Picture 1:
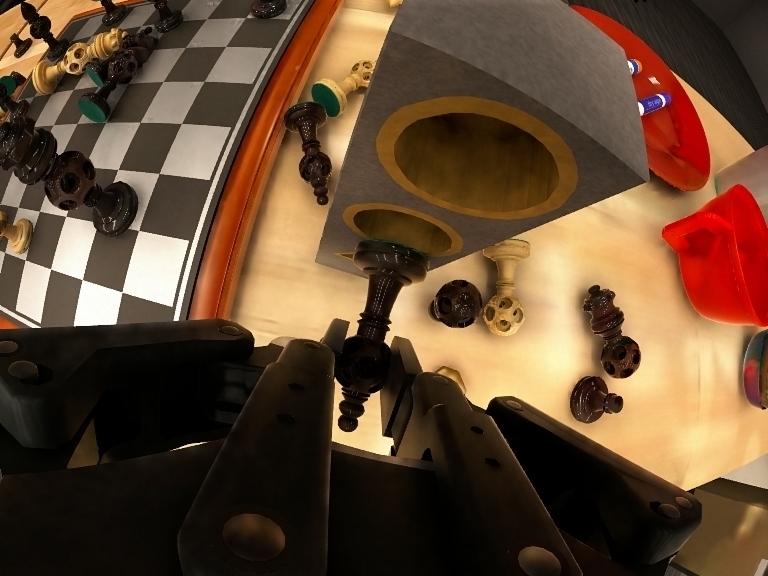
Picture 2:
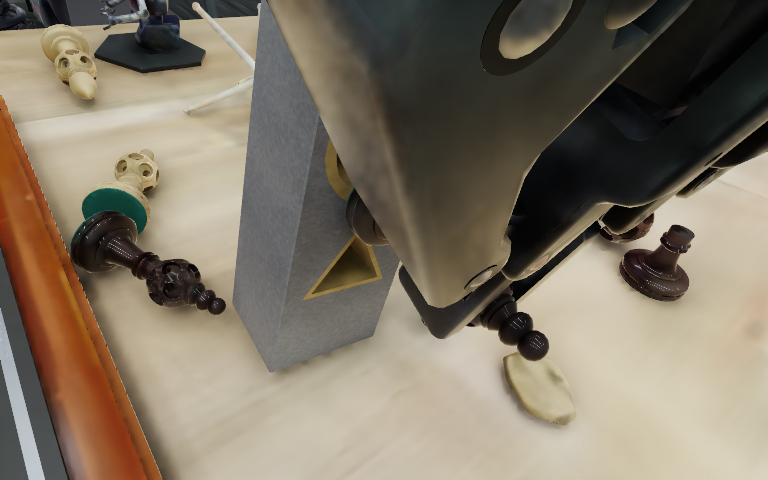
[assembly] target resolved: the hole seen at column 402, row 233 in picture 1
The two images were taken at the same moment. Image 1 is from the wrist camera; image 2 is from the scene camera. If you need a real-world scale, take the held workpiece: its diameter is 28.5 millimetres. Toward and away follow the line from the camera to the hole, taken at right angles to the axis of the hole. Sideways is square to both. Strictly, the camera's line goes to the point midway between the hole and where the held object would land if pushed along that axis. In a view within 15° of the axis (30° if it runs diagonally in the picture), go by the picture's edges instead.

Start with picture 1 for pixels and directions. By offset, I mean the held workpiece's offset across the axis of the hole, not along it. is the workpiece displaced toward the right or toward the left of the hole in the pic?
toward the left
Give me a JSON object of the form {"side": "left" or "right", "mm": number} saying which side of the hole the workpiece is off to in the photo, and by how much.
{"side": "left", "mm": 0.9}
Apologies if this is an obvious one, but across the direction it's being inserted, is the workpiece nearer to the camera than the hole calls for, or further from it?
further
